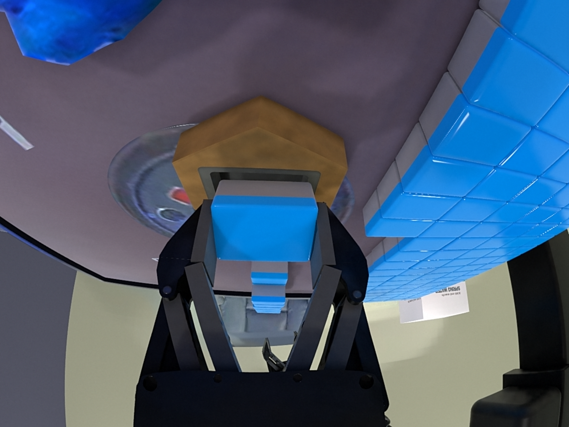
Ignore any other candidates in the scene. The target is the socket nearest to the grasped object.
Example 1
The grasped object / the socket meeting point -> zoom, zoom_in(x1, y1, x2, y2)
zoom_in(190, 100, 380, 290)
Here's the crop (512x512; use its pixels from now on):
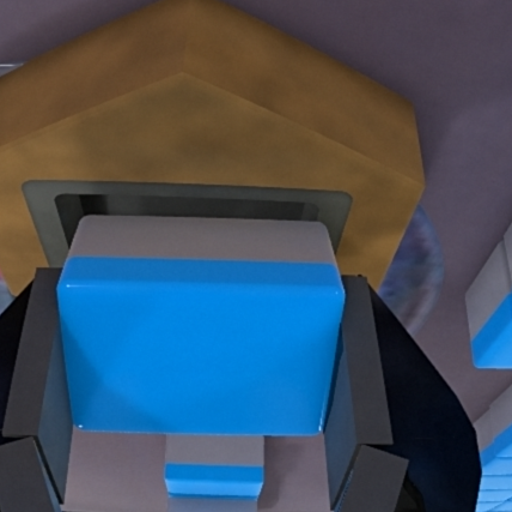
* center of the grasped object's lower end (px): (201, 290)
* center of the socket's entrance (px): (186, 248)
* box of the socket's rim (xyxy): [52, 193, 321, 294]
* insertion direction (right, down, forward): [0.01, -0.89, 0.45]
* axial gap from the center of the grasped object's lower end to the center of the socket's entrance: 11.8 mm
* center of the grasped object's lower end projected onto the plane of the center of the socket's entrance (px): (203, 243)
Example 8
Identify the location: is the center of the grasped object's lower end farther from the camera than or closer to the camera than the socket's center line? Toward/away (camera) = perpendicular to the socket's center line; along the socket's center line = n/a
closer
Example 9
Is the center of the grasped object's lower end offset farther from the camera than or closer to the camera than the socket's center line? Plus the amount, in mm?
2.4 mm closer
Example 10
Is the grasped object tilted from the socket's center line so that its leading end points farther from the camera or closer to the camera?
farther
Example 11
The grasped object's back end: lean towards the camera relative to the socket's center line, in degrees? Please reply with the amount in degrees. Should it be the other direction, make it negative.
+30
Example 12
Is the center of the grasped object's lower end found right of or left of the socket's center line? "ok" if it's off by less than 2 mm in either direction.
right
